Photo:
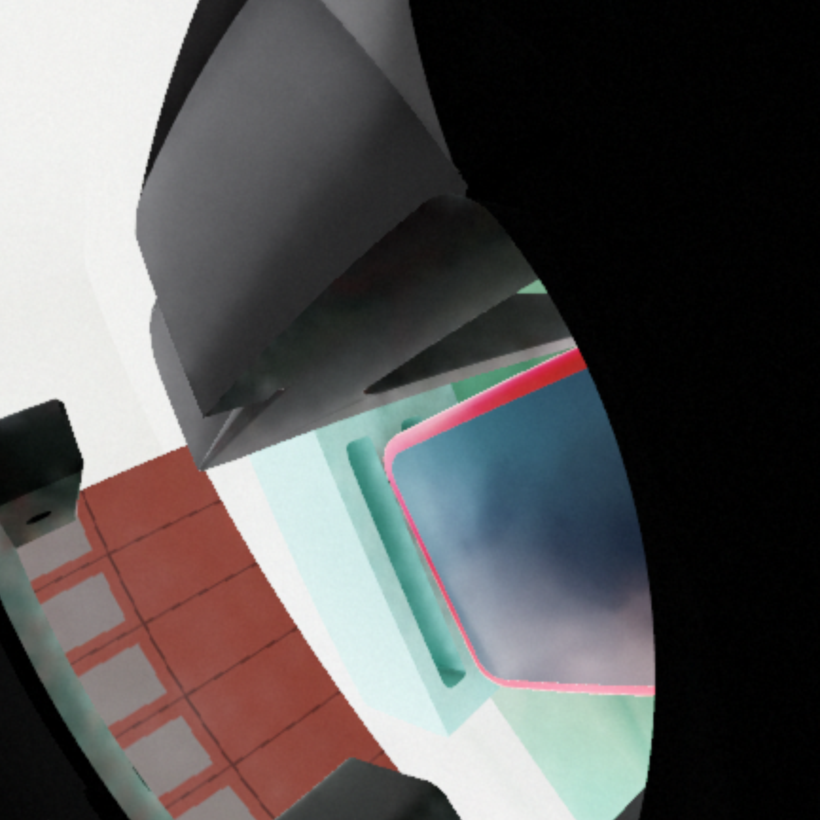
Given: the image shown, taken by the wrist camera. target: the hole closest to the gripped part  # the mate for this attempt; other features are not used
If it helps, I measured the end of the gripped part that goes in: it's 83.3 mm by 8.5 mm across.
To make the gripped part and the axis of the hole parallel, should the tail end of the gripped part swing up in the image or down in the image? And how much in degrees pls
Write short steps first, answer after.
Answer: Leading end at (439, 570)
50 mm back along its center line: (579, 549)
If it were straight, that would be at (581, 570)
The difference has a component of 20.9 px up in the image
At about 4.34 px/mm, that's 20.9 / 4.34 = 4.8 mm
Its tail end leans asin(4.8 / 50) = 6° that way, so its leading end points down in the image
Answer: Down, 6°
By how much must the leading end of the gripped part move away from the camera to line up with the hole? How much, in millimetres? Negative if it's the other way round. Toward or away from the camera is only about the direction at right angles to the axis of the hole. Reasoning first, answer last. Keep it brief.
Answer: Leading end at (439, 570), hole at (410, 571)
Gap along the axis ≈ 5.0 mm
Pushed straight in, it lands at (428, 570)
Its miss has a component of 18.5 px away from the camera
Scale that way ≈ 2.56 px/mm
Offset = 18.5 / 2.56 = 7.2 mm
Answer: -7.2
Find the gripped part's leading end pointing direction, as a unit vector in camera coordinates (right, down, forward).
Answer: [-0.62, 0.19, 0.76]
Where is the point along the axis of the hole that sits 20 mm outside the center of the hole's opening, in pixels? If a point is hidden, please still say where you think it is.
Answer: (455, 572)
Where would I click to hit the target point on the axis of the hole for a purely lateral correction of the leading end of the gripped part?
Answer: (420, 572)
